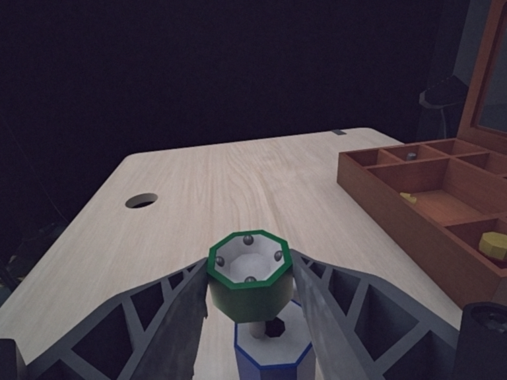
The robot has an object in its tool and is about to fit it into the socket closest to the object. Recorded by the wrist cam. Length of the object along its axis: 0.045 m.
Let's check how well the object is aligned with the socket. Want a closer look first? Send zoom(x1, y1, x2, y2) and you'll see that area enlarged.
zoom(220, 270, 320, 370)
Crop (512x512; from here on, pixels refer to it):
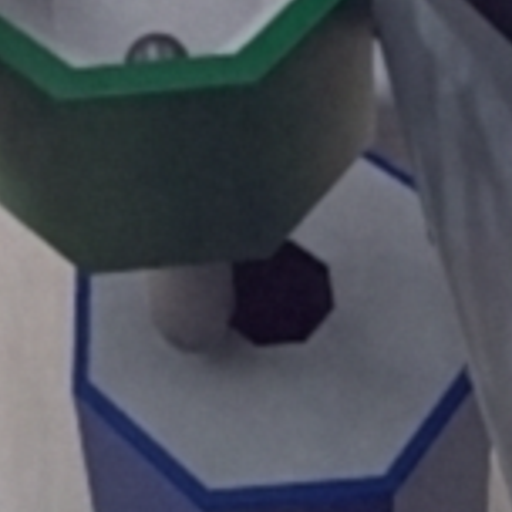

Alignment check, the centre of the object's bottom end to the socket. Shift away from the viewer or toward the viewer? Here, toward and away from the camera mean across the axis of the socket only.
away

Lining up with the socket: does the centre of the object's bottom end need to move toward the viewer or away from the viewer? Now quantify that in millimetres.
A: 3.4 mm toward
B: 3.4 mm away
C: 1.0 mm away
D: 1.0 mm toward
B

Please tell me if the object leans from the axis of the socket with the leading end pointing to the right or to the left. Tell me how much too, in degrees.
0.2° right
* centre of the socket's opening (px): (275, 290)
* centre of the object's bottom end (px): (193, 323)
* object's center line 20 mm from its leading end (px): (175, 165)
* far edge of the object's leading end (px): (191, 289)
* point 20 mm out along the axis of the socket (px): (265, 132)
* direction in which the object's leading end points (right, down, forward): [0.08, 0.88, 0.47]
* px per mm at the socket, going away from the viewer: 10.3
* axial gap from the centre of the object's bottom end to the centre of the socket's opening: 1.3 mm
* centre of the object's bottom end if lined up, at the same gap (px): (274, 281)
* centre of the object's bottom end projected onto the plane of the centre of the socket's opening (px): (194, 333)
